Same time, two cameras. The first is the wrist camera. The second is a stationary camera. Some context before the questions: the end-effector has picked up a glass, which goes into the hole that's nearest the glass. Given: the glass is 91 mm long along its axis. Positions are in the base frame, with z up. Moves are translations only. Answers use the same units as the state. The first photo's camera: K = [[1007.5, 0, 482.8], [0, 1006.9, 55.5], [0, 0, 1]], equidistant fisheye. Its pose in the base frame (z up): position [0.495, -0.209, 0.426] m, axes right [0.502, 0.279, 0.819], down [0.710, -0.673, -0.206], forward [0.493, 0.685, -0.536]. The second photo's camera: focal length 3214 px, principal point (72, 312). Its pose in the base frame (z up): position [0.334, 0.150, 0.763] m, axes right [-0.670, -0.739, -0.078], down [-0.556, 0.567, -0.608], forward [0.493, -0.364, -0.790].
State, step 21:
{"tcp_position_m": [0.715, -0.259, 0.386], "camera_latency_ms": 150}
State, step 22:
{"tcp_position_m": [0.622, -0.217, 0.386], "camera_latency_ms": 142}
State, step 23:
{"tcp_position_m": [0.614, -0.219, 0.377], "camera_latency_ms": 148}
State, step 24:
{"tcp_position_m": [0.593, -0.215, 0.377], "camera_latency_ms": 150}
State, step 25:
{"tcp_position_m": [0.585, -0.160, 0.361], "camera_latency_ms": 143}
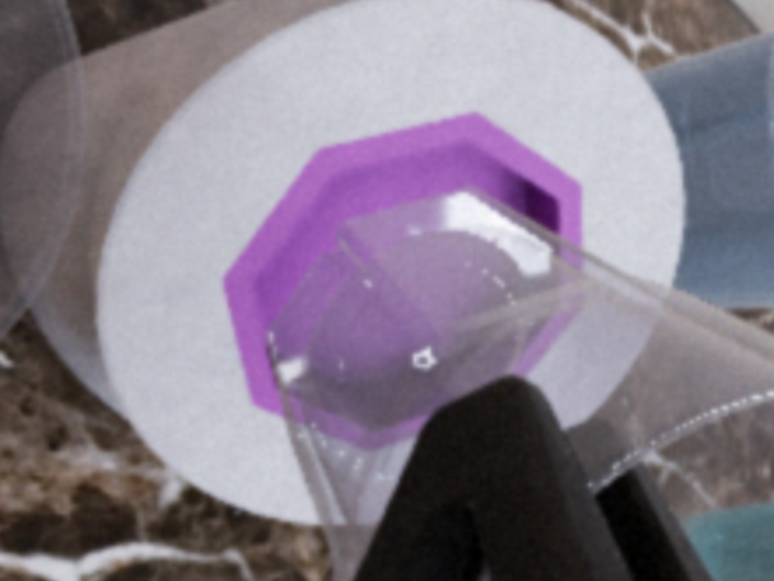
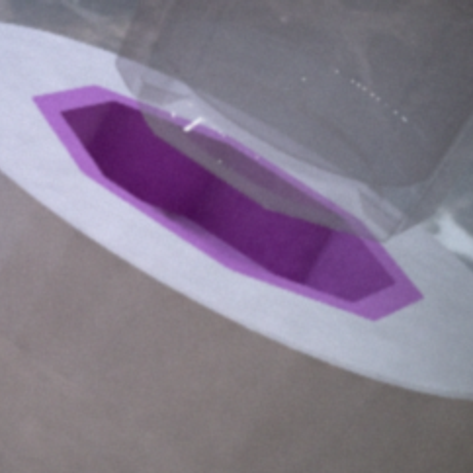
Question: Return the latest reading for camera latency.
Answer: 143 ms

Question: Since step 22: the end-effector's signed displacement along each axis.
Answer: [-0.037, 0.057, -0.025]

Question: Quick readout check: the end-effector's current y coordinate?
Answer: -0.160 m
